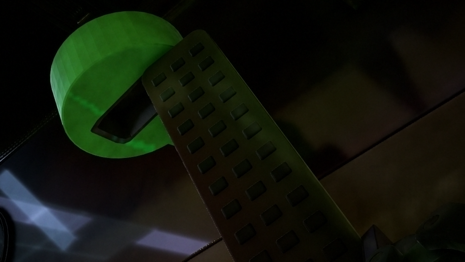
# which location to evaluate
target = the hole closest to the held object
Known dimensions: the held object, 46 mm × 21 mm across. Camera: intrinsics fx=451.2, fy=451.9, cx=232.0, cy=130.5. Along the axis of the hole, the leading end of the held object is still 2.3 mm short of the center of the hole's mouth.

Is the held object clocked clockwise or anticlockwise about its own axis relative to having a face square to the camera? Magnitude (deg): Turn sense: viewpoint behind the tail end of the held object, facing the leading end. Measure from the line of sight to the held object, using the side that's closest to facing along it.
anticlockwise, 9 degrees
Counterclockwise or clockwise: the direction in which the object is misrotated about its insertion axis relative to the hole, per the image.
clockwise
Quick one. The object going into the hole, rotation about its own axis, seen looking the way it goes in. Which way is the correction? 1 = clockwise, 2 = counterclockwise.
2
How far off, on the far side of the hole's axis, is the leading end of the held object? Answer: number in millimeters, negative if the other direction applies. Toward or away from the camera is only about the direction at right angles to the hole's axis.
-22
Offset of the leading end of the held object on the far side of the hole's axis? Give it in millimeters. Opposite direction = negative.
-22
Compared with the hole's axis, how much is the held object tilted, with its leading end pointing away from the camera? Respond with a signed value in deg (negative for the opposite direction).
1
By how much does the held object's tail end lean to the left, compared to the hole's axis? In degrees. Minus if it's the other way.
0
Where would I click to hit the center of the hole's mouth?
(139, 106)
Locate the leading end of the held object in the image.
(177, 58)
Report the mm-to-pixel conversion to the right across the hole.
1.7
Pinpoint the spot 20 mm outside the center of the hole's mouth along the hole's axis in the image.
(149, 128)
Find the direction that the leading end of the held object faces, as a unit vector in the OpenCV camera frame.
[-0.43, -0.67, 0.61]
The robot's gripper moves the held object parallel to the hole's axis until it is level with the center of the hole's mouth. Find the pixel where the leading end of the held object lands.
(175, 56)
